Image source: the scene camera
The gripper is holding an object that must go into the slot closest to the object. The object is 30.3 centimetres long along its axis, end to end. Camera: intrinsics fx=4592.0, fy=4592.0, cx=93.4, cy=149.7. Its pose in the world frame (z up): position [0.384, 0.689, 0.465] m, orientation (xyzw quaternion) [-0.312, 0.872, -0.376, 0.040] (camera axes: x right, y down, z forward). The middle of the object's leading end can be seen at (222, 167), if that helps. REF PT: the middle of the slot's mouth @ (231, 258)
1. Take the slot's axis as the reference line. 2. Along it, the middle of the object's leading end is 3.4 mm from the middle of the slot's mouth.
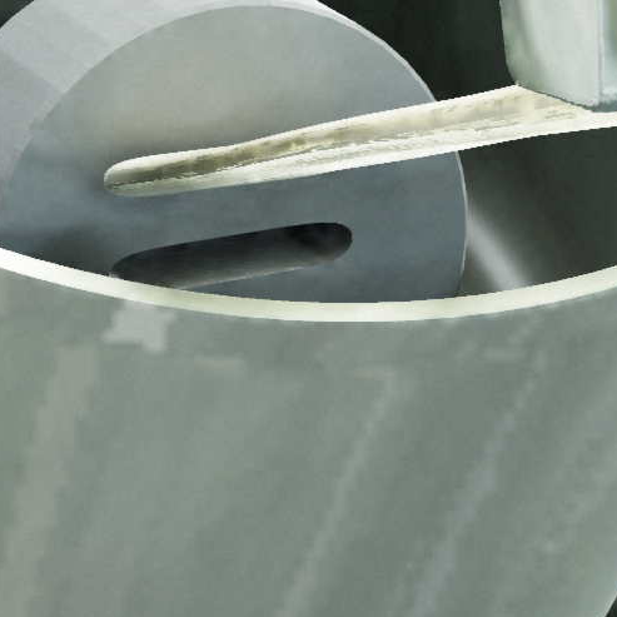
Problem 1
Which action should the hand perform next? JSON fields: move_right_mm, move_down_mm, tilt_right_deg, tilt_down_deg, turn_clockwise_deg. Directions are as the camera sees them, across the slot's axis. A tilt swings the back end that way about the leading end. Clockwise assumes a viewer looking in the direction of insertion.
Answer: {"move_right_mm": 2.6, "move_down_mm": 11.8, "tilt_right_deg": 7, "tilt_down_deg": 20, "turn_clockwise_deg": 0}

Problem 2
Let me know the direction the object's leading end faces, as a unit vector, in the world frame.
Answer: [0.45, -0.44, -0.78]

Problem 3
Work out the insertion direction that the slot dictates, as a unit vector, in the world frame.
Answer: [0.70, -0.49, -0.52]

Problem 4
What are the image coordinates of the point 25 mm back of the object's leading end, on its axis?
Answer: (285, 150)

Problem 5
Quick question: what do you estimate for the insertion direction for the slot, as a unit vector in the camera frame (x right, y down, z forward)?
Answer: [-0.37, -0.26, 0.89]

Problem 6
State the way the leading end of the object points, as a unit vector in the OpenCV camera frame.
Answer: [-0.24, 0.07, 0.97]

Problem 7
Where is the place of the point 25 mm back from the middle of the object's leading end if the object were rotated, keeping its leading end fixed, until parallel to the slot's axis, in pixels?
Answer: (316, 230)
